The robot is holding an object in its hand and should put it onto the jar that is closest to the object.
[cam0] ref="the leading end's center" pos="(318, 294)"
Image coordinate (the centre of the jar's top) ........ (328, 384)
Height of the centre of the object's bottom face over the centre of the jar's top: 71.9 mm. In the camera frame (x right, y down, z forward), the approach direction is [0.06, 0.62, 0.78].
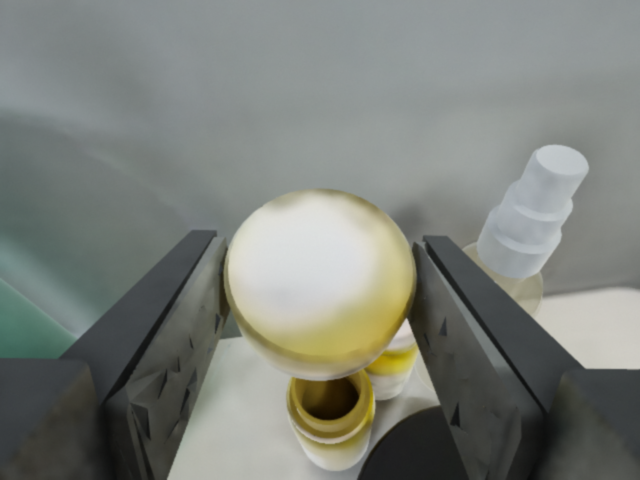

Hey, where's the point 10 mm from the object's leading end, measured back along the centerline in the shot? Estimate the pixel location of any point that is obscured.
(320, 273)
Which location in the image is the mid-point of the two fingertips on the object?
(318, 274)
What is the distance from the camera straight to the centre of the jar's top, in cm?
14.1 cm
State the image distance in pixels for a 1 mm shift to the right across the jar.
2.8
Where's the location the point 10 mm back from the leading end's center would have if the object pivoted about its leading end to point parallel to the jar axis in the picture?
(314, 265)
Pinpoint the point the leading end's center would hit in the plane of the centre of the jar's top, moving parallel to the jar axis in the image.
(332, 400)
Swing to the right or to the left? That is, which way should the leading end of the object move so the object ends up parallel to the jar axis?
right
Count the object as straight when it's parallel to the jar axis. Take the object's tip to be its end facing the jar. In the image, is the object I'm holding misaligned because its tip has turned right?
No
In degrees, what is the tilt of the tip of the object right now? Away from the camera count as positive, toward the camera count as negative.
+9.5°
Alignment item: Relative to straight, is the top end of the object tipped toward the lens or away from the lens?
The top end is tipped 9.5° toward the lens.
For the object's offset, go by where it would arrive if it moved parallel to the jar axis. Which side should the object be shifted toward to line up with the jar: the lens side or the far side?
the far side
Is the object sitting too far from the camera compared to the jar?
No
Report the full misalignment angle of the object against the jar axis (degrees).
10.4°
